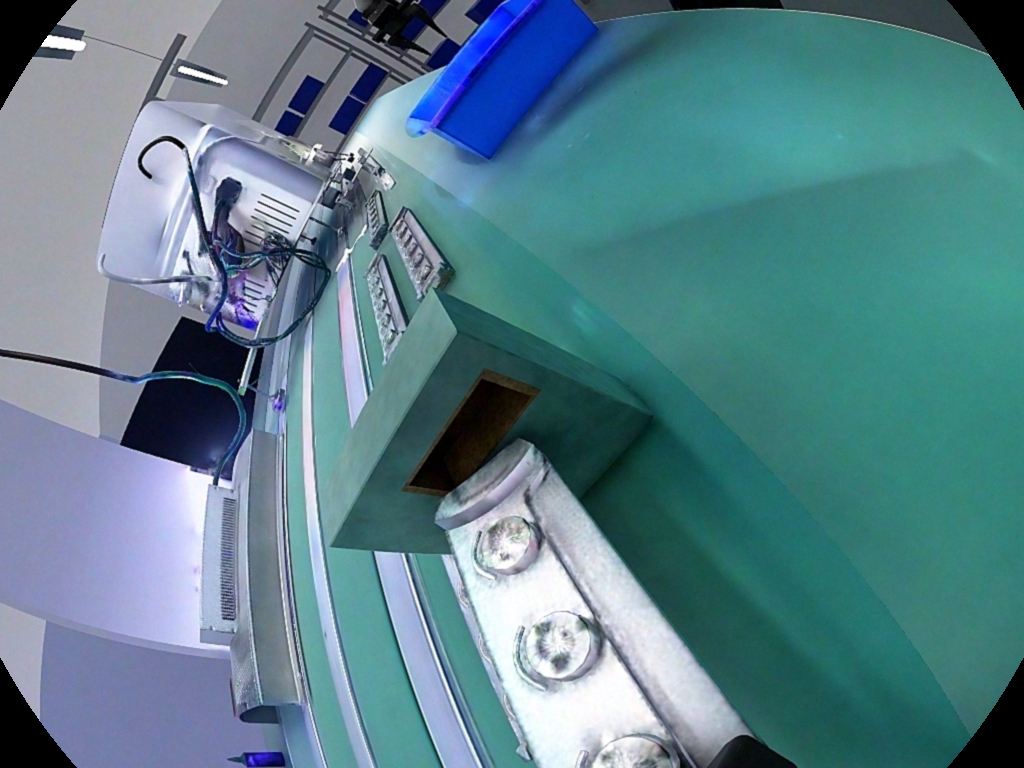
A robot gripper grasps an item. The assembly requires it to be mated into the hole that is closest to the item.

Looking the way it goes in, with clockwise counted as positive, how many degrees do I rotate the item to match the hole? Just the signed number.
-22.7
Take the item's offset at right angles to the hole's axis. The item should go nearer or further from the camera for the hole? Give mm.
Nearer, 15.0 mm.
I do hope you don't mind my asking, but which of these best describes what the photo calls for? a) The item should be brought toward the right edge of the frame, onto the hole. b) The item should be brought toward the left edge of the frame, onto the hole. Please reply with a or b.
b
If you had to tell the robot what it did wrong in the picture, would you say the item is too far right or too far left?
I'd say it's too far right.
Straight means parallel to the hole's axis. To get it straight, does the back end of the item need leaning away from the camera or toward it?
Away from the camera
